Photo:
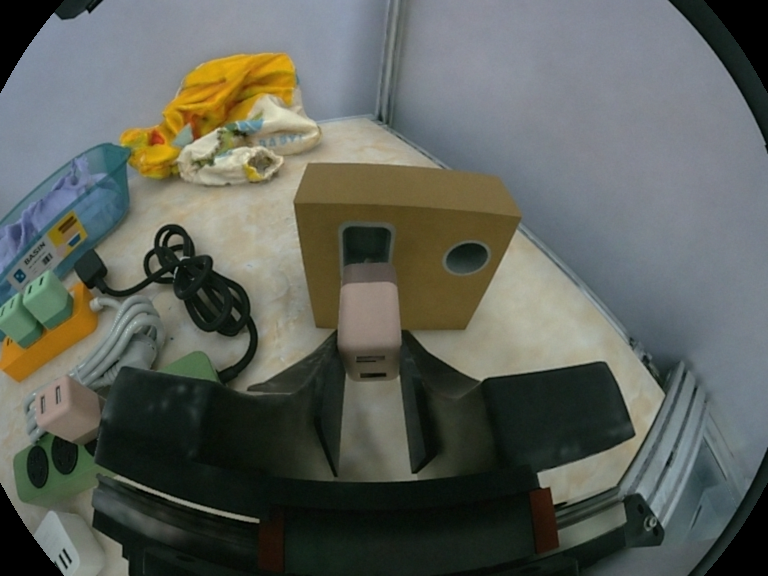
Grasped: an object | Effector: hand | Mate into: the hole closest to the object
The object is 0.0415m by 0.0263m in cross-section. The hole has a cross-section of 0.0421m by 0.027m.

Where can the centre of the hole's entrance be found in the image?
(366, 254)

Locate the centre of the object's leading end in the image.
(370, 266)

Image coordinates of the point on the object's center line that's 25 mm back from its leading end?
(370, 301)

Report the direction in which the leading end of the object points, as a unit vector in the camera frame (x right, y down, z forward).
[-0.04, -0.78, 0.63]

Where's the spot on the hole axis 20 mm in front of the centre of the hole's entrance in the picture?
(365, 280)

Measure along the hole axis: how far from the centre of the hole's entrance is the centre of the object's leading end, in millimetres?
8 mm

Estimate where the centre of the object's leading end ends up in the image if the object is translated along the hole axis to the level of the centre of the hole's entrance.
(370, 256)

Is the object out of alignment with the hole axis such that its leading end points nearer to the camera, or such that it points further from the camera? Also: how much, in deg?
0°

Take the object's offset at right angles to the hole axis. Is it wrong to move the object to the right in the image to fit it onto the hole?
Yes

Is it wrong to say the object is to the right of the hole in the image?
No

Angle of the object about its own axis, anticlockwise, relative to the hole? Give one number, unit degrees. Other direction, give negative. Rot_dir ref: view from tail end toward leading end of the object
6

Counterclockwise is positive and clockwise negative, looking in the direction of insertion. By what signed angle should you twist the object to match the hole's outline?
-6°
